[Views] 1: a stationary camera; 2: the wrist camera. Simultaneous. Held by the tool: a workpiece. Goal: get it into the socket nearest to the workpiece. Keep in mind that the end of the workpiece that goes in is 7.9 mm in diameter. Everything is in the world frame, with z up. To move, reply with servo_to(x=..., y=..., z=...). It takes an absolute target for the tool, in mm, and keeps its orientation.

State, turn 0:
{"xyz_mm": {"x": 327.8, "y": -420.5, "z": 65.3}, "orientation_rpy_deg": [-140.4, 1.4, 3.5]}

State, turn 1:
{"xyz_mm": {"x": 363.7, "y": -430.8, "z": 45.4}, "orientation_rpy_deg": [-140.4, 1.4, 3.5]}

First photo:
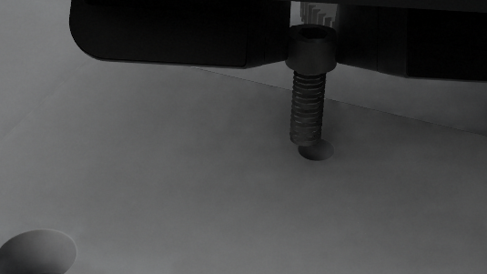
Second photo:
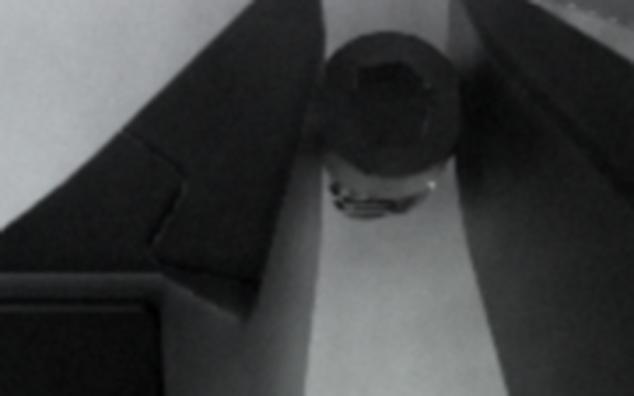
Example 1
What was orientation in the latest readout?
[-140.4, 1.4, 3.5]
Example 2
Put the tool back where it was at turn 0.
servo_to(x=327.8, y=-420.5, z=65.3)
